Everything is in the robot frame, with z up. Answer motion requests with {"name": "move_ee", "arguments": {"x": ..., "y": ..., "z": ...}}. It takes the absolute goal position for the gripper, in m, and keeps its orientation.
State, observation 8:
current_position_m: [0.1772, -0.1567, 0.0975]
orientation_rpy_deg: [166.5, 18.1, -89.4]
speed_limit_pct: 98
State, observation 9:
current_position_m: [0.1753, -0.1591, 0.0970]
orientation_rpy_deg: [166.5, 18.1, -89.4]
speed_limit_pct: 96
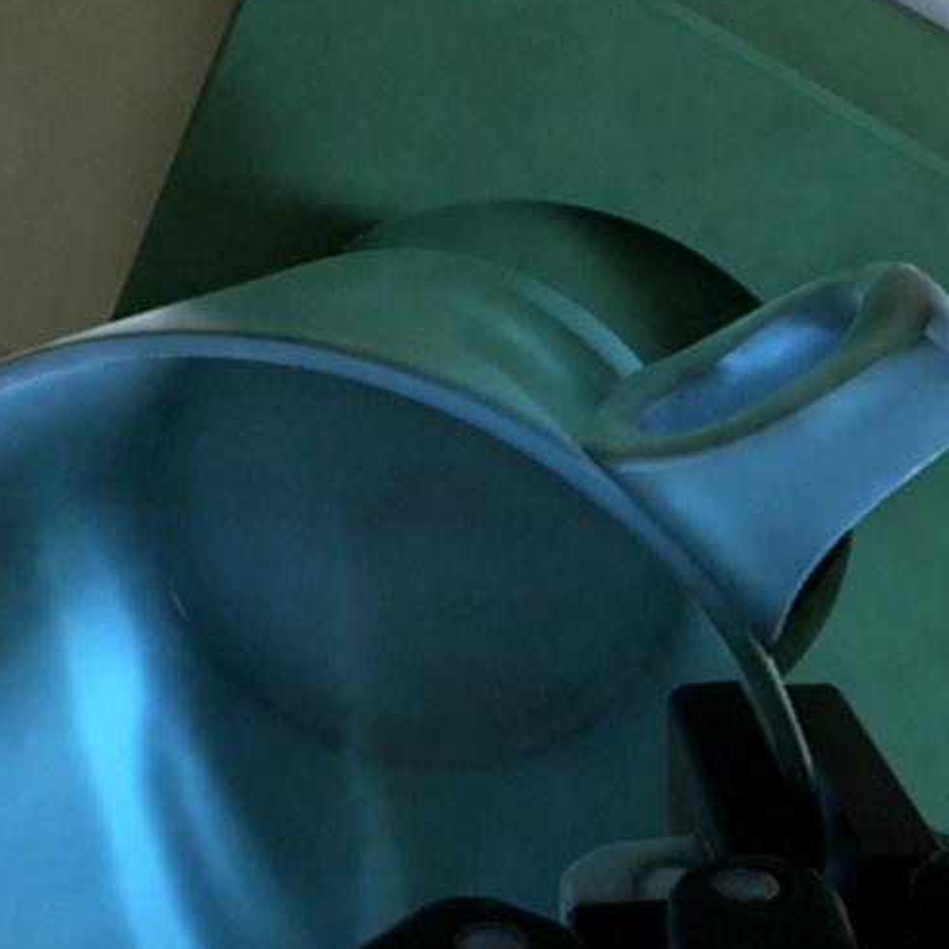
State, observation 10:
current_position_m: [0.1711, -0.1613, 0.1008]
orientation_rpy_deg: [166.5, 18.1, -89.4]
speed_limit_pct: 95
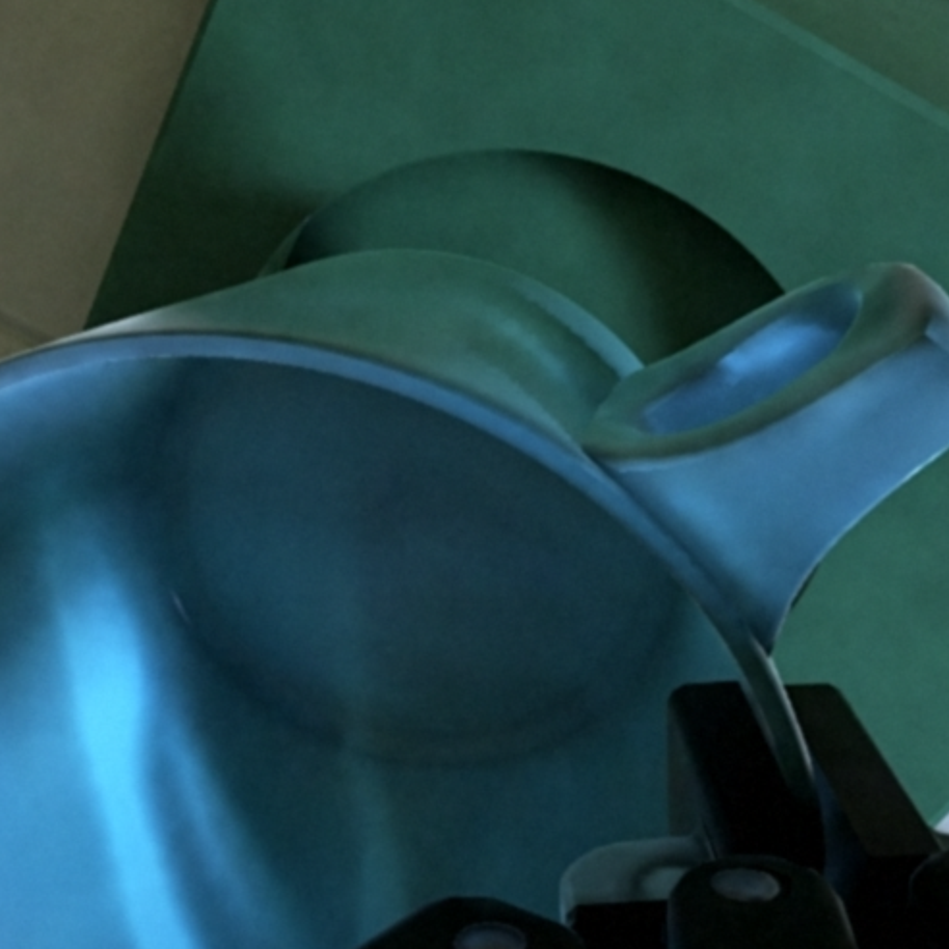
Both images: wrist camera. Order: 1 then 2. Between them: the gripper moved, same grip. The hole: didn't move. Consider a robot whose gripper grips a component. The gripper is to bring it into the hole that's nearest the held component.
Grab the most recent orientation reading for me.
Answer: [166.5, 18.1, -89.4]
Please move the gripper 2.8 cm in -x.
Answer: {"name": "move_ee", "arguments": {"x": 0.1431, "y": -0.1613, "z": 0.1008}}
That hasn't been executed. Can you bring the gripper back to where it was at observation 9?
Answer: {"name": "move_ee", "arguments": {"x": 0.1753, "y": -0.1591, "z": 0.0970}}
